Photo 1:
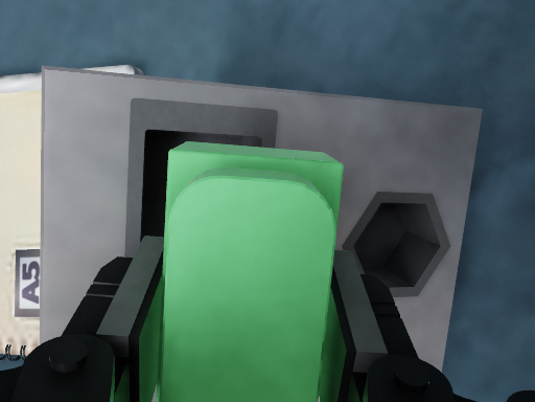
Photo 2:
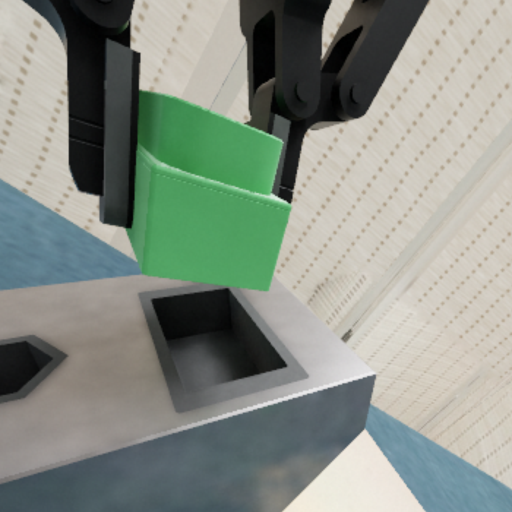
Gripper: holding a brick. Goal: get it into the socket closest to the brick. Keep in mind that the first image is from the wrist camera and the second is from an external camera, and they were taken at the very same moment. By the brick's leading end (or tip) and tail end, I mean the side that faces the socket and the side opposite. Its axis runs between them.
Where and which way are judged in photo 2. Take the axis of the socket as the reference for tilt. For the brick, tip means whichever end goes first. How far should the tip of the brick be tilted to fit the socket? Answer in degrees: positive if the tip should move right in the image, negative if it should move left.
+15.7°
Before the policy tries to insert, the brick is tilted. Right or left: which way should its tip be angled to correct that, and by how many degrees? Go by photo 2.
Right, 15.7 degrees
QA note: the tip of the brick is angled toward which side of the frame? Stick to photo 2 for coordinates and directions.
Left
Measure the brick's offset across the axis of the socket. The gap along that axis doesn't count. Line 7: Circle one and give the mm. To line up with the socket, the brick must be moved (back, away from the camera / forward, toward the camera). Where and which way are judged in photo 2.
Back, away from the camera, 1.0 mm
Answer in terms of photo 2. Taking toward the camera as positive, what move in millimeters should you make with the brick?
-1.0 mm
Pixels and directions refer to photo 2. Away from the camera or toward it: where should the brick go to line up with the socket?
Away from it
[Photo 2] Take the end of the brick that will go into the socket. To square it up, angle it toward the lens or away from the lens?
Away from the lens
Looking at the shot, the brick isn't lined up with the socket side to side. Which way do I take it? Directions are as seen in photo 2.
Right
